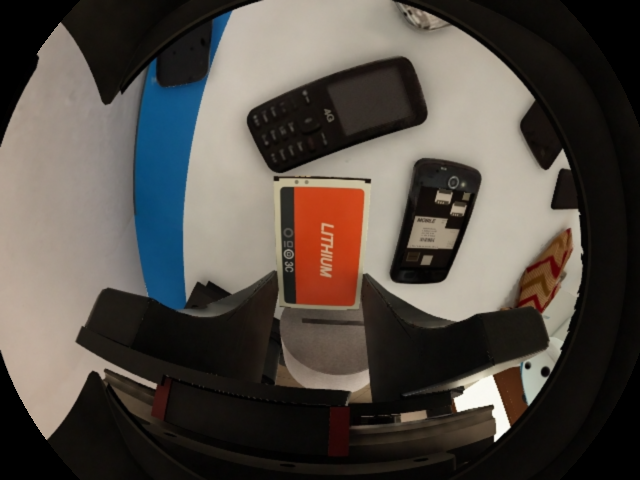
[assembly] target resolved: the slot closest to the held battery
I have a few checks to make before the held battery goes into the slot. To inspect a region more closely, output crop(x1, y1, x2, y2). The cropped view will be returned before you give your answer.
crop(230, 170, 440, 380)
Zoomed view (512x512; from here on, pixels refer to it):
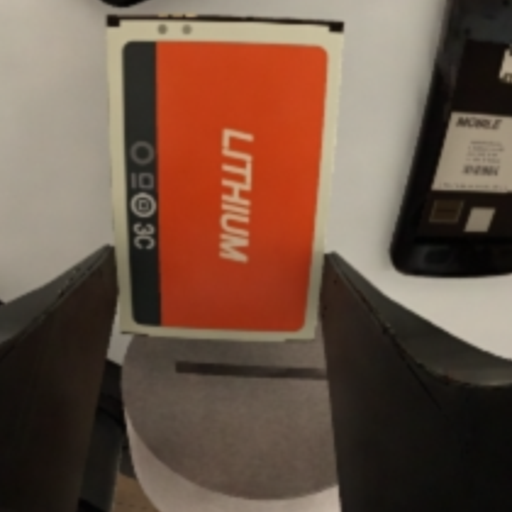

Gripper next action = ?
Tilt the held battery's tail end 2 degrees right and 13 degrees toward the camera, pivoting on its leading end. Shift the held battery 15 mm right and 4 mm away from the camera. Then slide it straight in.

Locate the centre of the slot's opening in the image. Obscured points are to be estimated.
(263, 371)

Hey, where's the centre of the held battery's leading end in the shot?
(216, 335)

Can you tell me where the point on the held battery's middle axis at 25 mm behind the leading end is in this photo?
(218, 258)

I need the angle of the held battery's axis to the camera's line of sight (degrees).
54

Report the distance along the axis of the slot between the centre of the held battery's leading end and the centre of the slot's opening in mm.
20 mm

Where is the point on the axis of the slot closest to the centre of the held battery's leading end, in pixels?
(269, 331)

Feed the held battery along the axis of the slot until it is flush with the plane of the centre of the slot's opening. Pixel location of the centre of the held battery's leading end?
(214, 376)
